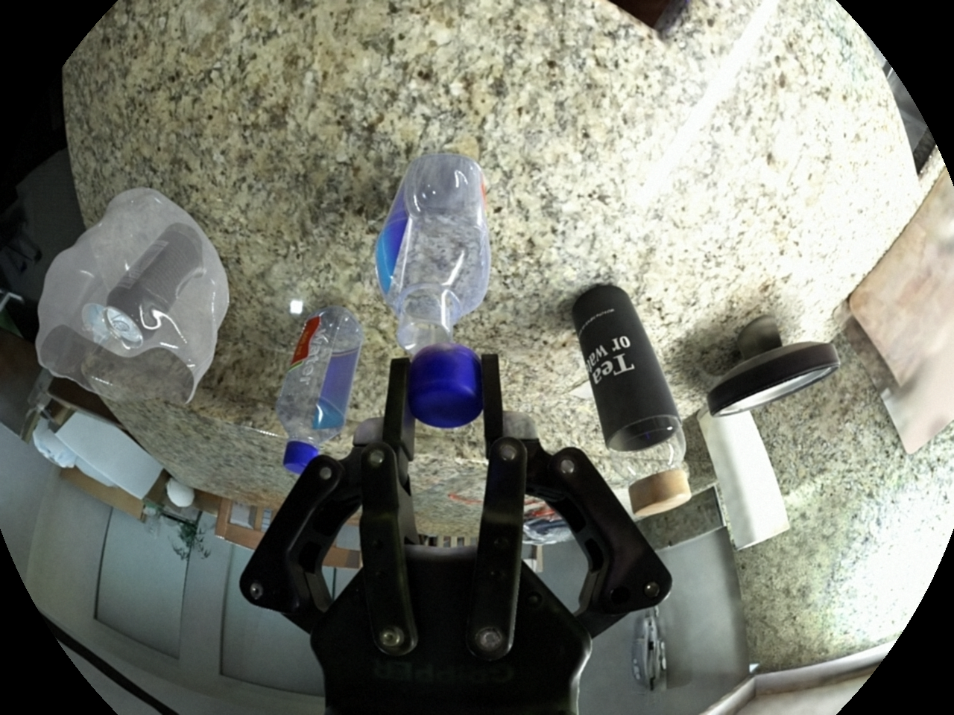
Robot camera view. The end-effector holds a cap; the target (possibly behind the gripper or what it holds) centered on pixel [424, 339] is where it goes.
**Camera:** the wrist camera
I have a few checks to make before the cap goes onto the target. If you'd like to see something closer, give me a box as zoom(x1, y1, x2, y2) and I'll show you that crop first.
zoom(370, 270, 550, 450)
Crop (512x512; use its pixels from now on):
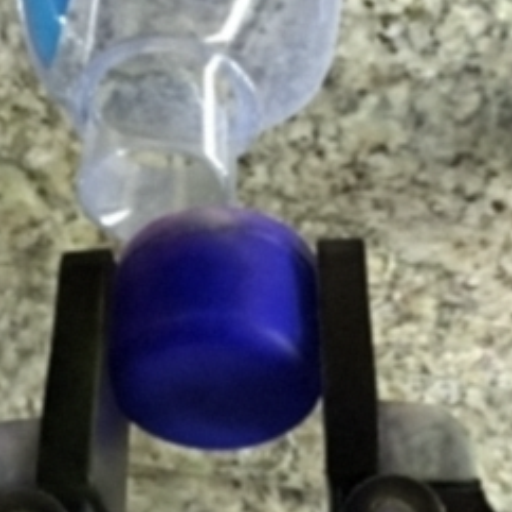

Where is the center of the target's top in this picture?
(155, 196)

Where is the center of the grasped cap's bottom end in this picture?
(218, 281)

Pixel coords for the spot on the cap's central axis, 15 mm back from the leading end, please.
(215, 360)

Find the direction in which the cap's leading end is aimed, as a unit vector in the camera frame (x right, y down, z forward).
[-0.03, -0.70, 0.71]

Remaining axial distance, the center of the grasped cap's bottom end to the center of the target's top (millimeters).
14.6 mm

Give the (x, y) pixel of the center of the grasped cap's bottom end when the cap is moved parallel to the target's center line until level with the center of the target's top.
(220, 208)

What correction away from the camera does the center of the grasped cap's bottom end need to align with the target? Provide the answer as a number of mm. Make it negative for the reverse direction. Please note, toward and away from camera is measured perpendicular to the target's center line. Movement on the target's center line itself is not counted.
-1.8

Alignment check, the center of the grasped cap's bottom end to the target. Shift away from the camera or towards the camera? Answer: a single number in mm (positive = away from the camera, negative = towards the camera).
-1.8

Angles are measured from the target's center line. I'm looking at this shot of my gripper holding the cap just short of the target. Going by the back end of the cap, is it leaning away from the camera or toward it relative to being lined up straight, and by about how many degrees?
Toward the camera, 6°

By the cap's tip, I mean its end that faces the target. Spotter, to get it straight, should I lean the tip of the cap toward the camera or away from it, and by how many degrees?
Toward the camera, 6°

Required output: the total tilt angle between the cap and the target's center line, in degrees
6
